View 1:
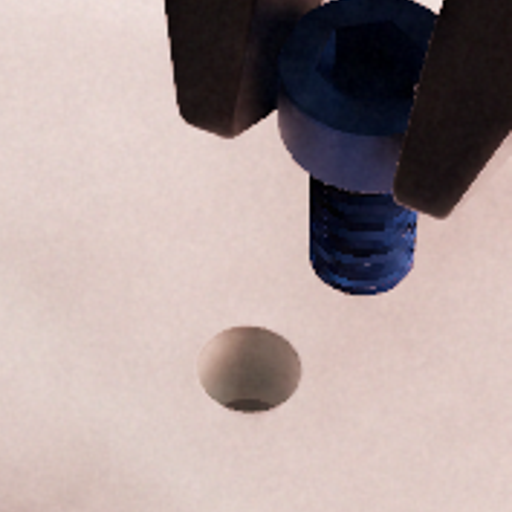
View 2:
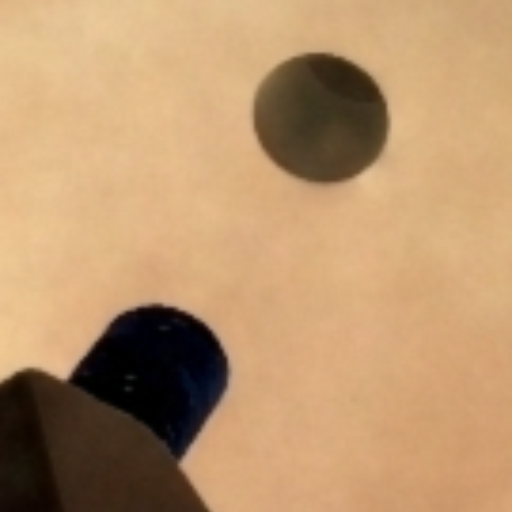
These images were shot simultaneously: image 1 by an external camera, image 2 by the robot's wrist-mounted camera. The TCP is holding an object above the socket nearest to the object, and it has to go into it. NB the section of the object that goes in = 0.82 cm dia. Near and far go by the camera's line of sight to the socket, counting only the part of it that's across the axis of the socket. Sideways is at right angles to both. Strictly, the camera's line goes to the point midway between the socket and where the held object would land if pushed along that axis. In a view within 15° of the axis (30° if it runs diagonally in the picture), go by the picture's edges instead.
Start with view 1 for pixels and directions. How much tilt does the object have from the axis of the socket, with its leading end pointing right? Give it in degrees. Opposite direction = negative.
0
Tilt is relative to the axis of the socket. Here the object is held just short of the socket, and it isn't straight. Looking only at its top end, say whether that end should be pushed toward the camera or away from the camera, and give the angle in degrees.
Away from the camera, 3°
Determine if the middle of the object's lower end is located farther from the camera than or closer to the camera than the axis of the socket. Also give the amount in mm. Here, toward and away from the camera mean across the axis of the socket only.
Closer, 0.6 mm
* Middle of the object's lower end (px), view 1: (361, 256)
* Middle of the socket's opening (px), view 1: (248, 368)
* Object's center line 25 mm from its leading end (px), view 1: (372, 85)
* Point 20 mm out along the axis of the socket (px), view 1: (247, 250)
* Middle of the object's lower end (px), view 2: (165, 361)
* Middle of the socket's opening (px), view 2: (319, 119)
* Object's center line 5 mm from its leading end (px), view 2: (138, 399)
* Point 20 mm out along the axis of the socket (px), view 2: (243, 251)
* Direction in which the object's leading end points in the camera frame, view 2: [0.38, -0.48, 0.79]
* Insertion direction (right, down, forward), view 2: [0.34, -0.51, 0.79]
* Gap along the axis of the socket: 20.7 mm
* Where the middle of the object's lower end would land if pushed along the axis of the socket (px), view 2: (250, 217)
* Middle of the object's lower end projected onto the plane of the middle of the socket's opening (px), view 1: (352, 379)
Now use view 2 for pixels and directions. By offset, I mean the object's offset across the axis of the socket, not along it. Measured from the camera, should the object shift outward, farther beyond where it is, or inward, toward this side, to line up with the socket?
Inward
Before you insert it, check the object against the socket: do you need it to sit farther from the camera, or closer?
Closer
